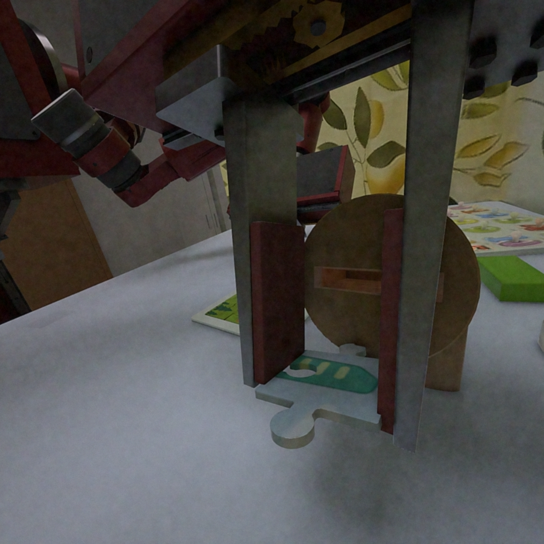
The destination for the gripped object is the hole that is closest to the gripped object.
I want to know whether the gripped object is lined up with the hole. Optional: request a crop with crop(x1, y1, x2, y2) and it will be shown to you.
crop(250, 180, 540, 470)
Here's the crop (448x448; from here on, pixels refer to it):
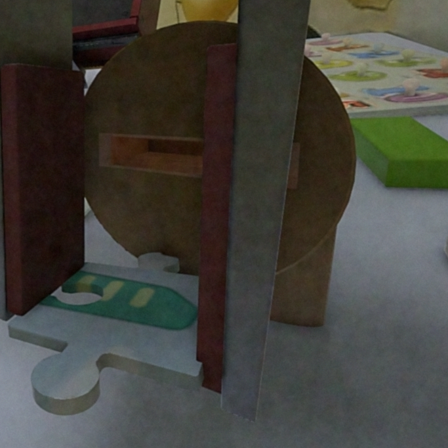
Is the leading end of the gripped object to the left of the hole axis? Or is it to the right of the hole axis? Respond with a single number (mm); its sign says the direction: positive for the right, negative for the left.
-2.7
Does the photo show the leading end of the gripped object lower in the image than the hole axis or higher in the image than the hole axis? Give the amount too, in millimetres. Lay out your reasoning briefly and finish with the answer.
Leading end at x=163, y=257, hole at x=182, y=156
Gap along the axis ≈ 0.4 mm
Pushed straight in, it lands at x=164, y=256
Its miss has a component of 102.6 px toward the bottom of the picture
Scale that way ≈ 4.43 px/mm
Offset = 102.6 / 4.43 = 23.2 mm
So: Lower, 23.2 mm
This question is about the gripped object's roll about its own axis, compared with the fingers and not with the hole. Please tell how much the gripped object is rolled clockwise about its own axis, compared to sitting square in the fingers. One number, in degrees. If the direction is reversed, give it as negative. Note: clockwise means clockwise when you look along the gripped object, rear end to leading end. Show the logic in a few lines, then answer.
Across its leading end, its midline runs from x=149, y=255 to x=178, y=258
Square in the fingers, that would run from x=149, y=253 to x=178, y=260
So it's rolled about 7° anticlockwise
So: -7
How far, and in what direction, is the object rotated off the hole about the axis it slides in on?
7 degrees counterclockwise
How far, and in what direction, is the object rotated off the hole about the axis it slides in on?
7 degrees counterclockwise
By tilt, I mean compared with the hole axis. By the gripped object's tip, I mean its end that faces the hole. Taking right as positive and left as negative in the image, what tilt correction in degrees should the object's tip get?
5°
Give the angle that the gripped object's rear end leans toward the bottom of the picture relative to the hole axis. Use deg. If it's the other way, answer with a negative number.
-2
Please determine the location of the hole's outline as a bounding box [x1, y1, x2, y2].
[110, 136, 278, 183]
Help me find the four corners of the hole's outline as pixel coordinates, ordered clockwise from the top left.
x=110, y=136, x=278, y=145, x=275, y=183, x=110, y=164
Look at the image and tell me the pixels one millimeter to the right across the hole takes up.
4.9
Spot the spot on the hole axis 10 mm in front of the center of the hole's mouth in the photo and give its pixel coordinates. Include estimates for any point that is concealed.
x=165, y=164
